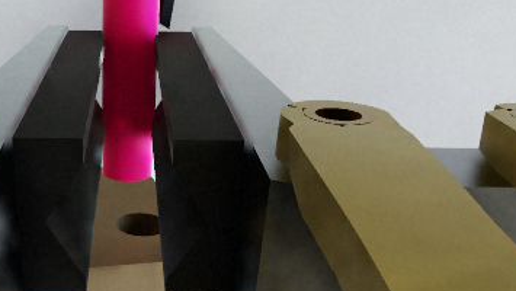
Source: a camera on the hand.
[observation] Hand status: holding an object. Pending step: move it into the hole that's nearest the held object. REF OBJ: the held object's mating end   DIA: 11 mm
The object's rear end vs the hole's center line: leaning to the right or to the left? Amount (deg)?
left, 1°
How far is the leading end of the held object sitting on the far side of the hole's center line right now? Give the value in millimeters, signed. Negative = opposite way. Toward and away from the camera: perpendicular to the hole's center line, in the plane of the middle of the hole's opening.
-6.3
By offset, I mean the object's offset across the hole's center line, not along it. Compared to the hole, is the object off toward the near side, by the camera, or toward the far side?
Toward the near side, 6.3 mm.
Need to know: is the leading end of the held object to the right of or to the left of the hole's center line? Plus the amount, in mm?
left, 3.8 mm
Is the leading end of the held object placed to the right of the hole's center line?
no
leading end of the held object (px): (127, 172)
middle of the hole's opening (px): (141, 224)
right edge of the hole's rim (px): (168, 225)
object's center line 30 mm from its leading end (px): (130, 28)
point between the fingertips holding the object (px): (128, 83)
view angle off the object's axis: 69°
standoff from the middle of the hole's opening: 15.6 mm
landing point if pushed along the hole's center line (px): (125, 235)
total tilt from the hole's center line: 1°
